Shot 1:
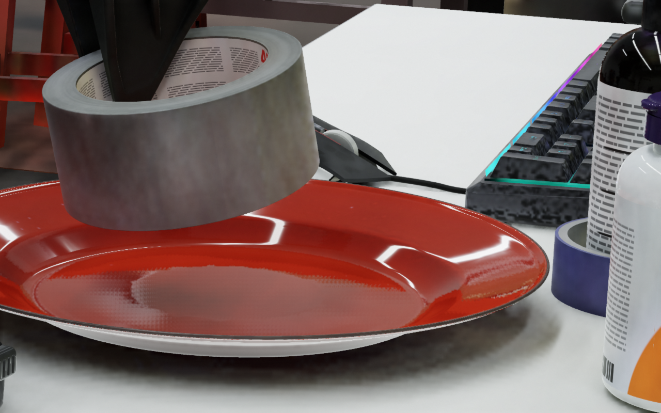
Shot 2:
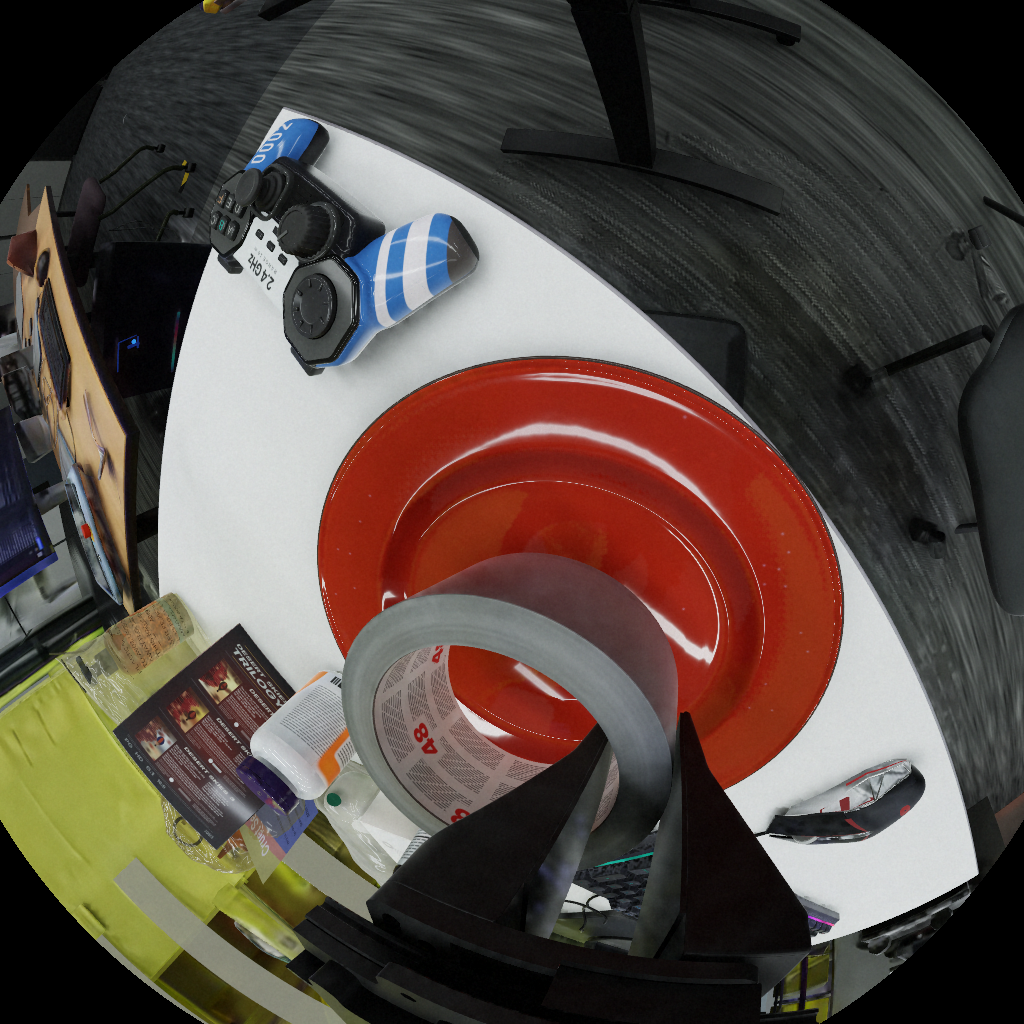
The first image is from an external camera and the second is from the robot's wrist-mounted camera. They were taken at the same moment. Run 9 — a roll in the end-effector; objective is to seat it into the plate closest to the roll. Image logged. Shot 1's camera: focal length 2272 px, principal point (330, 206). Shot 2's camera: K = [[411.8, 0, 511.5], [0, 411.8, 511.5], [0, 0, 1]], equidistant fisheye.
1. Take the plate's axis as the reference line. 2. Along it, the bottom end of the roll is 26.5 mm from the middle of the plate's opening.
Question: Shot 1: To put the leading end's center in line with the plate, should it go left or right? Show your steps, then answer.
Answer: Leading end at (191, 180), plate at (229, 243)
Gap along the axis ≈ 26.5 mm
Pushed straight in, it lands at (189, 244)
Its miss has a component of 39.4 px left
Scale that way ≈ 2.48 px/mm
Offset = 39.4 / 2.48 = 15.9 mm
Answer: right

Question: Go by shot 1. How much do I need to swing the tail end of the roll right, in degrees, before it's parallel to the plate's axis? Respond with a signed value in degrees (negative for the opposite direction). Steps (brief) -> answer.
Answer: Leading end at (191, 180)
30 mm back along its center line: (179, 109)
If it were straight, that would be at (194, 106)
The difference has a component of 14.9 px left
At about 2.53 px/mm, that's 14.9 / 2.53 = 5.9 mm
Its tail end leans asin(5.9 / 30) = 11° that way, so its leading end points right
Answer: 11

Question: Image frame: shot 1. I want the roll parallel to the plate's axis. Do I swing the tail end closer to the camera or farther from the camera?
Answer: farther

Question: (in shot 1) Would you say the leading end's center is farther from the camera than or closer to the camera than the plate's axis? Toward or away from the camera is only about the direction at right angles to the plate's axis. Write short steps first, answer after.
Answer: Shot 1: leading end at (191, 180), plate at (229, 243)
Shot 2: leading end at (537, 687), plate at (545, 669)
Let g be the gap along the axis, d the offset away from shot 1's camera, and s the offset to the right in shot 1
s ≈ -15.9 mm
In shot 1 it looks 24.9 mm out along the axis: 0.97 g + 0.25 d = 24.9
In shot 2 it looks -0.2 mm across the axis (right is positive): 0.99 d - 0.16 s = -0.2
Solving: g = 26.4 mm, d = -2.8 mm
Answer: closer
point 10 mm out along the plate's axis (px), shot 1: (230, 219)
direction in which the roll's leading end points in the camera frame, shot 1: [0.15, 0.92, 0.36]
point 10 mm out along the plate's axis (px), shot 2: (538, 684)
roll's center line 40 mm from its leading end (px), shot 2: (494, 750)
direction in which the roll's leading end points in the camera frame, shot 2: [0.36, -0.11, 0.92]
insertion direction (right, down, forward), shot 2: [0.33, -0.34, 0.88]
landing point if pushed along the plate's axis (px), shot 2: (555, 644)
